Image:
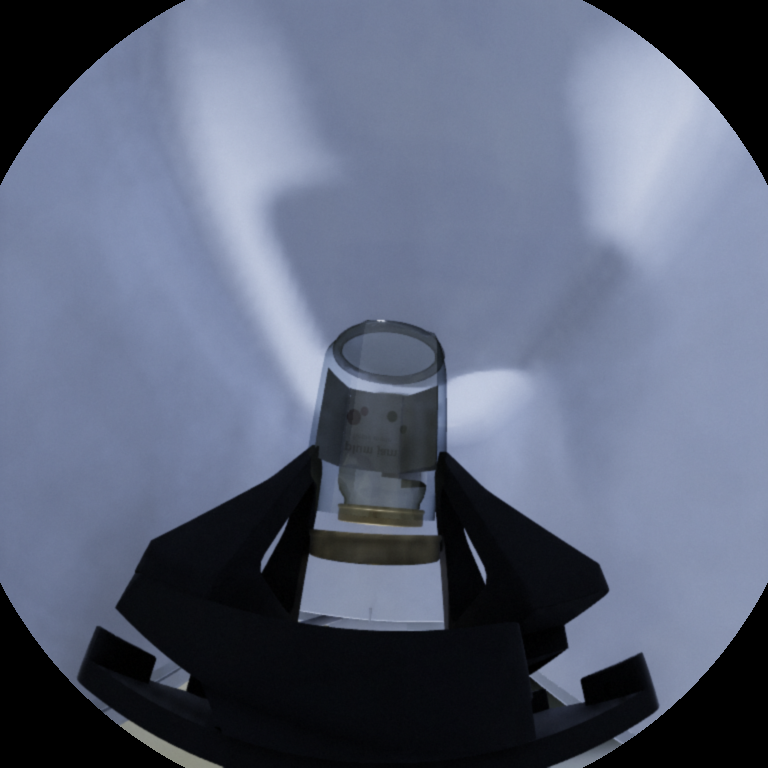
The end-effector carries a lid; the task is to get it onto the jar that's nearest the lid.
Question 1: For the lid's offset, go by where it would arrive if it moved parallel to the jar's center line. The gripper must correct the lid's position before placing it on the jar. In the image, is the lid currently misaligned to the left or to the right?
To the right

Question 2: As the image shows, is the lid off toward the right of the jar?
Yes

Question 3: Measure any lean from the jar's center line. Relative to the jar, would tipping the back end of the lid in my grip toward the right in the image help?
No

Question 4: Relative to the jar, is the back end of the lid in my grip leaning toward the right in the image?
Yes

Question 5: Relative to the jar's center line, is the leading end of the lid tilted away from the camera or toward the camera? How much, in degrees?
away, 3.8 deg

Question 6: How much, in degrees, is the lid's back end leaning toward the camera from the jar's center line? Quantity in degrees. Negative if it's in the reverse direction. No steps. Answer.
+3.8

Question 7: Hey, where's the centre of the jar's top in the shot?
(374, 517)

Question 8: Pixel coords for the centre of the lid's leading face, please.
(375, 534)

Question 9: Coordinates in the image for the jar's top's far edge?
(374, 517)

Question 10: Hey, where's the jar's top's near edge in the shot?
(374, 517)

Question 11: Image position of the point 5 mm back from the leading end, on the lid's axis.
(374, 547)

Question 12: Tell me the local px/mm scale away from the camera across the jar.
0.0

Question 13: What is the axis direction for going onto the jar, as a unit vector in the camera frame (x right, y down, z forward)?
[0.08, -0.90, 0.43]

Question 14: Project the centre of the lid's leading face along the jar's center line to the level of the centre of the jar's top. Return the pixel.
(376, 517)

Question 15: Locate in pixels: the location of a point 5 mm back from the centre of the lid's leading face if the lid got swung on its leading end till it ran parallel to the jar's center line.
(374, 547)

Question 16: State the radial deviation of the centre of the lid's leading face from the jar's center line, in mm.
6.6 mm
